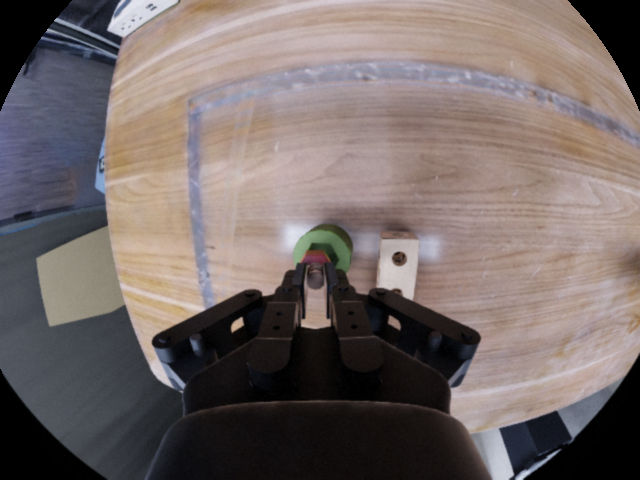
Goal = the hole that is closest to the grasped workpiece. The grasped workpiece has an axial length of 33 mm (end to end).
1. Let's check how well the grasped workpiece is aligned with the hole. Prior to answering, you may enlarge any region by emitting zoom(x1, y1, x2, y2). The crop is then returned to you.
zoom(280, 210, 380, 310)
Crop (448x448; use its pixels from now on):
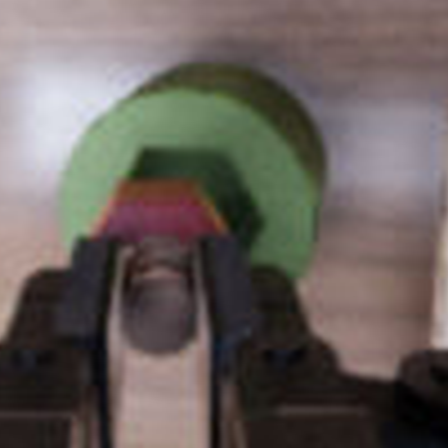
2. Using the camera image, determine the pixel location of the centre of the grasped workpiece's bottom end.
(158, 242)
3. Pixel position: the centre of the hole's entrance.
(184, 219)
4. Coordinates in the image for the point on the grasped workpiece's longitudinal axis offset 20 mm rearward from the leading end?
(158, 287)
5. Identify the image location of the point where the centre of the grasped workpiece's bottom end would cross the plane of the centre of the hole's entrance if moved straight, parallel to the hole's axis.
(166, 231)
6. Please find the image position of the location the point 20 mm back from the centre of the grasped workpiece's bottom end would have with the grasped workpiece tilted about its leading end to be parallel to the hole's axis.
(129, 284)
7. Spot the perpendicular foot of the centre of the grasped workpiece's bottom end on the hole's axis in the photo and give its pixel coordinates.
(176, 230)
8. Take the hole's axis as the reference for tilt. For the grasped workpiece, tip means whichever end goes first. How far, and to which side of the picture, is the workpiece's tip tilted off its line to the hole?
13° to the left
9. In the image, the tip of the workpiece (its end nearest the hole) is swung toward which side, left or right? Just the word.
left
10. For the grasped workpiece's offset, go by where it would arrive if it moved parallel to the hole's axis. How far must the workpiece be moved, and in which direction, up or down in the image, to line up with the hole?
2 mm up
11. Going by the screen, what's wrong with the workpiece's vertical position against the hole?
It's low
